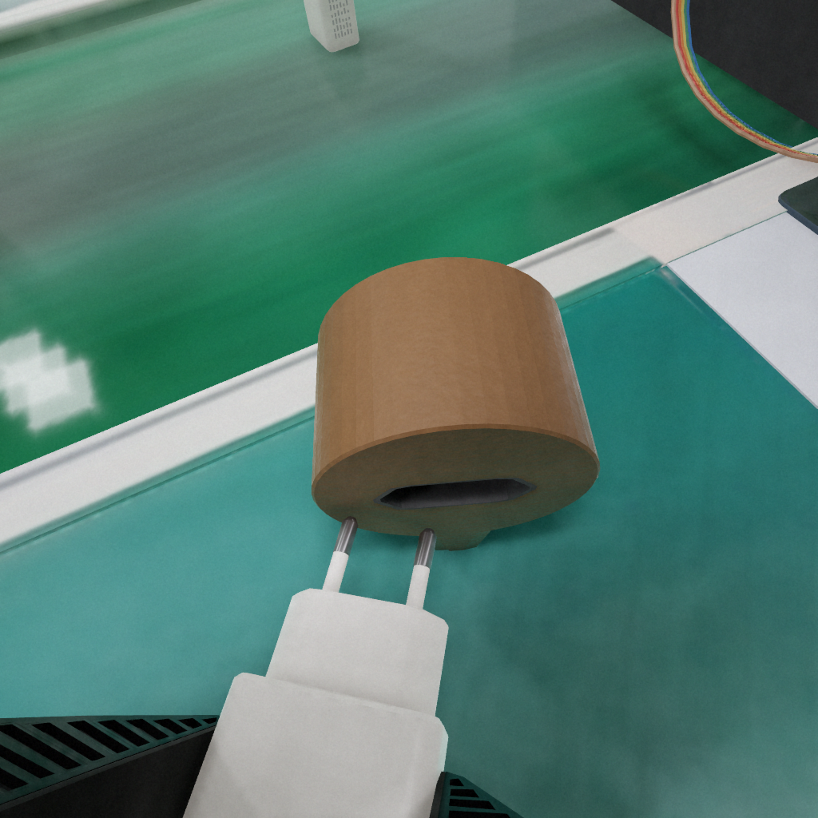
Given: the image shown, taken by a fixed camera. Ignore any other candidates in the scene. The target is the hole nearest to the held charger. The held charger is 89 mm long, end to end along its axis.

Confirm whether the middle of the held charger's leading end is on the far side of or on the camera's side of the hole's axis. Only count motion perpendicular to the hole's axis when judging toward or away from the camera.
far side
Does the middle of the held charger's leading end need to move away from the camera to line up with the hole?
no
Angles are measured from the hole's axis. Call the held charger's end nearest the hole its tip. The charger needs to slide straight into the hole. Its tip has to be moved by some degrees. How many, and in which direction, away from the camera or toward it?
6 degrees, toward the camera.
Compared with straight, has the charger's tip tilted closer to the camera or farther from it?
Farther from the camera.
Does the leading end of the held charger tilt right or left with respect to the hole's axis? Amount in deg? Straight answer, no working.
right, 15°
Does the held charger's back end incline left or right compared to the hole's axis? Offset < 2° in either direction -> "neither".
left
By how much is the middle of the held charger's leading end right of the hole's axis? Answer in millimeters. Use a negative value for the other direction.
-15
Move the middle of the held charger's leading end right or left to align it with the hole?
right
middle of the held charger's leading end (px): [389, 523]
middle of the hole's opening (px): [454, 494]
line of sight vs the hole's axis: 69°
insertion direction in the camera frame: [-0.05, -0.86, 0.51]
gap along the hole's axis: 5 mm
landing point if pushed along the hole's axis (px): [389, 503]
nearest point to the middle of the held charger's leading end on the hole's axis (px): [456, 515]
